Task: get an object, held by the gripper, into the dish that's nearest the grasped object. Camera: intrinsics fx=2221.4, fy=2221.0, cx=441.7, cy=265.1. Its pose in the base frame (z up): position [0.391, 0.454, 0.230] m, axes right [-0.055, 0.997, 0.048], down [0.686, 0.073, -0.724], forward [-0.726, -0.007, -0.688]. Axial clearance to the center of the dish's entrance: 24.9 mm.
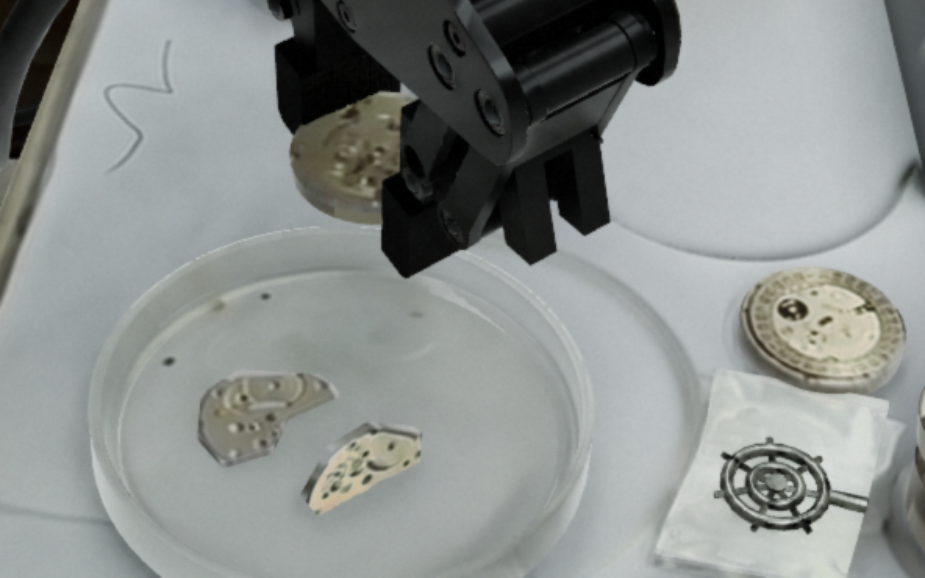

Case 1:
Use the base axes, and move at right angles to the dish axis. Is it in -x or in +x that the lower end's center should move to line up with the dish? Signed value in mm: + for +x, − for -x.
25.2

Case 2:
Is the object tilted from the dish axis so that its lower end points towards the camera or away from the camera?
away

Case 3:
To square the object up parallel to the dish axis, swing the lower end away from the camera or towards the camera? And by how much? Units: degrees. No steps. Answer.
towards, 3°

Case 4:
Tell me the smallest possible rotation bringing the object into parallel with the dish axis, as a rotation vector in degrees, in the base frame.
[-3, -3, 0]

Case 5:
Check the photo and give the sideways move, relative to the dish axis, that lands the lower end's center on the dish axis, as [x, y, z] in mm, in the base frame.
[25.2, -2.7, 0.0]

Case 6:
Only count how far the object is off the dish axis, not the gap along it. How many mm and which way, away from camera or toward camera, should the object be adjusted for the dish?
24.9 mm toward the camera.

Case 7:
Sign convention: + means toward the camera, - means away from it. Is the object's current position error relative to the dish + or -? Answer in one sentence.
The error is -.

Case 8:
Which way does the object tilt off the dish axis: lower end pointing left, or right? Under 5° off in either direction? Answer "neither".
neither

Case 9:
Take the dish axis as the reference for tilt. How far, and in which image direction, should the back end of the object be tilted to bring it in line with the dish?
3° to the right

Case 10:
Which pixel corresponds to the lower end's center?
[378, 162]

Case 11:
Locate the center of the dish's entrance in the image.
[343, 394]

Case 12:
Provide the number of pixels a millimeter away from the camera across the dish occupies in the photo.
4.8

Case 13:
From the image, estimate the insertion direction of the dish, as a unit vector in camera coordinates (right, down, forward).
[-0.05, 0.72, 0.69]

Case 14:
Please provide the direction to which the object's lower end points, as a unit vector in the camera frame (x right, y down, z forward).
[0.01, 0.69, 0.72]

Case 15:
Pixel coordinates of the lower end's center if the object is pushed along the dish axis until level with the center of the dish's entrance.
[374, 280]
